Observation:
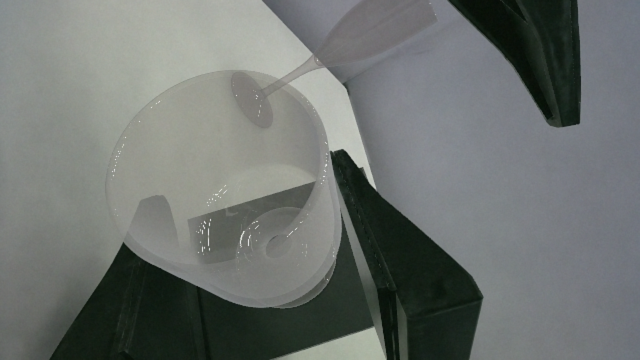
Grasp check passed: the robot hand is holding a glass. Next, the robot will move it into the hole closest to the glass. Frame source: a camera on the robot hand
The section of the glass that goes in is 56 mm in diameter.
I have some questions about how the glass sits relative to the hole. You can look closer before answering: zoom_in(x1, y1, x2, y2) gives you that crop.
zoom_in(100, 70, 390, 360)
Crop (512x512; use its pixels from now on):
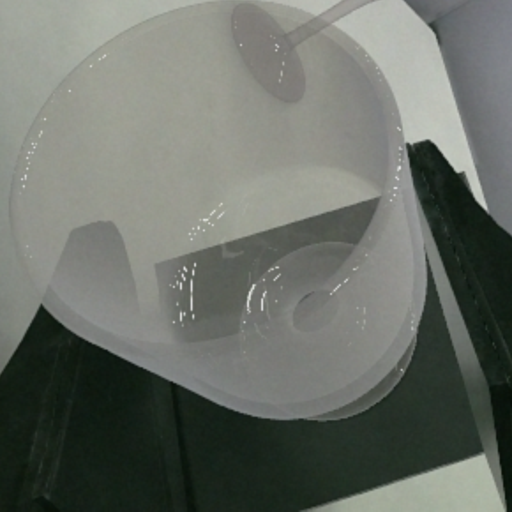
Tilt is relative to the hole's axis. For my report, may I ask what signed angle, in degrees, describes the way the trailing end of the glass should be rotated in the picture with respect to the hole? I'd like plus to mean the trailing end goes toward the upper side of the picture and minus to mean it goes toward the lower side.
-3°
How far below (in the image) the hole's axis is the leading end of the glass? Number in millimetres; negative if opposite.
3.0
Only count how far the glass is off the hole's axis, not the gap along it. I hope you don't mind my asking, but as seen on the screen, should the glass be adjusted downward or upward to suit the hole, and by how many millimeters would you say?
Upward, 3.0 mm
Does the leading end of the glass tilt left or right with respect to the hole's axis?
right
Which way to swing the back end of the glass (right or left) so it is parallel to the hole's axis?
right
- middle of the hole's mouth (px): (330, 330)
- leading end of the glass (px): (328, 328)
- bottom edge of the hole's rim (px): (327, 419)
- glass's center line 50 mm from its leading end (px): (290, 277)
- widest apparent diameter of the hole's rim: 174 px
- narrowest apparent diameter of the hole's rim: 165 px
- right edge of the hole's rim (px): (415, 329)
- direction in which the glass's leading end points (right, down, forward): [0.11, 0.43, 0.90]
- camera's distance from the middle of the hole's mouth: 24.3 cm
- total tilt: 4 degrees
